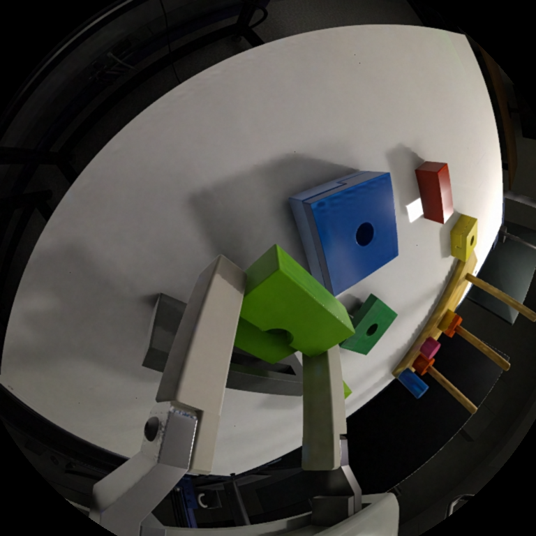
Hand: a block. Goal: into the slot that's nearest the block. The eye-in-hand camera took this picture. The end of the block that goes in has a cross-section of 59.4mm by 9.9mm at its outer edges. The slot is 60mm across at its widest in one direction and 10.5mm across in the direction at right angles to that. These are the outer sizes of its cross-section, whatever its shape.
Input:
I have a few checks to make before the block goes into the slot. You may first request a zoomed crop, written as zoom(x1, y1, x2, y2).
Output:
zoom(80, 260, 350, 530)
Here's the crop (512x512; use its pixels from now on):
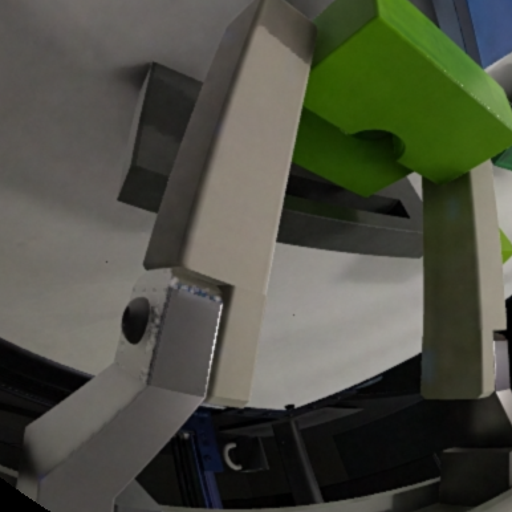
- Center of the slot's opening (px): [343, 196]
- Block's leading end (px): [301, 154]
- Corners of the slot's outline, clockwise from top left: [263, 166], [400, 199], [410, 218], [267, 189]
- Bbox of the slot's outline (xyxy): [263, 166, 410, 218]
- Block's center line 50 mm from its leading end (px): [422, 70]
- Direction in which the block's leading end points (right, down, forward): [-0.70, 0.60, 0.38]
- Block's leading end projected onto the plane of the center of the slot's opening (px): [289, 171]
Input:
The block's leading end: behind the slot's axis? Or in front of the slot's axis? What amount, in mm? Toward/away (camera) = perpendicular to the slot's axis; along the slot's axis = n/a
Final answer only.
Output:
In front, 7.3 mm
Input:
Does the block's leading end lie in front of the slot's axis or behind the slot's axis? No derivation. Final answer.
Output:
In front
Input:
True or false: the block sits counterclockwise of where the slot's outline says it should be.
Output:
False.
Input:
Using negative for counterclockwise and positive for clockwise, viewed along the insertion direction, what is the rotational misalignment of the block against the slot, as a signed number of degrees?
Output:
+6°
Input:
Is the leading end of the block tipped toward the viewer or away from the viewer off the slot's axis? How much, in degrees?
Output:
Away, 11°
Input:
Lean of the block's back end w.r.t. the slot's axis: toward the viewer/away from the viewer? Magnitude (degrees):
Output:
Toward, 11°
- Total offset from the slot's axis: 21.1 mm
